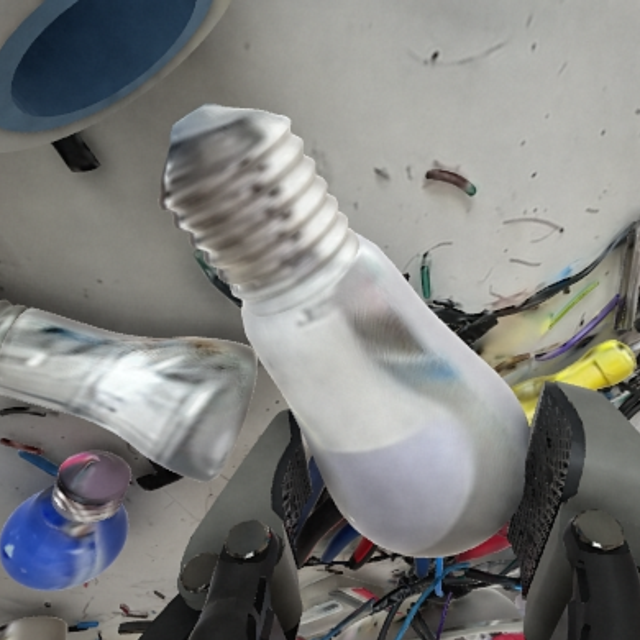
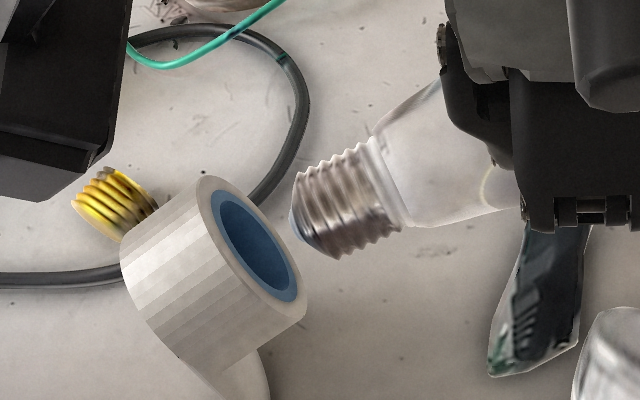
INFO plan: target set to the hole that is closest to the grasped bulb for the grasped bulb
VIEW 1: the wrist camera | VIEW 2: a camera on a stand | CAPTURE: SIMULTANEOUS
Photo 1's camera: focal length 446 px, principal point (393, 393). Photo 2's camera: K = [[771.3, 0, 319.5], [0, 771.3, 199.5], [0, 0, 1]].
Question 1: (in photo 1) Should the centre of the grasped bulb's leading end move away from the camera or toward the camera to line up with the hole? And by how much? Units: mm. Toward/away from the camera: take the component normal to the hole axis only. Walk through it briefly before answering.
Photo 1: leading end at (189, 114), hole at (110, 50)
Photo 2: leading end at (293, 228), hole at (255, 244)
Let g be the gap along the axis, d the offset away from photo 1's camera, and s the offset to the right in photo 1
s ≈ 3.7 mm
In photo 1 it looks 11.2 mm out along the axis: 0.95 g + 0.3 d - 0.01 s = 11.2
In photo 2 it looks 2.4 mm across the axis (down is positive): 0.75 d - 0.66 s = 2.4
Solving: g = 9.8 mm, d = 6.5 mm
Answer: Toward, 6.5 mm

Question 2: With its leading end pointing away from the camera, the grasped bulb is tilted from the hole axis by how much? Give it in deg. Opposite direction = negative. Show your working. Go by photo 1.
If it were straight, the grasped bulb would be seen about 79° from end-on
It's seen about 91° from end-on
Its rear end leans 91 - 79 = 12° away from the camera, so its leading end points toward the camera
Answer: -12

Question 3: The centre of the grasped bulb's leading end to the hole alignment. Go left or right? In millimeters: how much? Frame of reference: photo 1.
Left, 3.7 mm
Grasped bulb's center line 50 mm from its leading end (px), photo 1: (345, 337)
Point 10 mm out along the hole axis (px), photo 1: (165, 121)
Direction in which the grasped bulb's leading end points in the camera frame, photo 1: [-0.44, -0.64, -0.63]
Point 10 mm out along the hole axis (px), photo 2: (283, 224)
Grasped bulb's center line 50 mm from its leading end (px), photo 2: (455, 152)
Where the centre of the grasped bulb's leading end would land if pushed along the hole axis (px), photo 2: (267, 247)
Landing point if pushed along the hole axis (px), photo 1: (142, 49)

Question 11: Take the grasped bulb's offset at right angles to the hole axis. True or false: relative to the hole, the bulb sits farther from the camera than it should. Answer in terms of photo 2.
True

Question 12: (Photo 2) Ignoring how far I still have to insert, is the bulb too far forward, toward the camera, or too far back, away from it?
It's too far back.
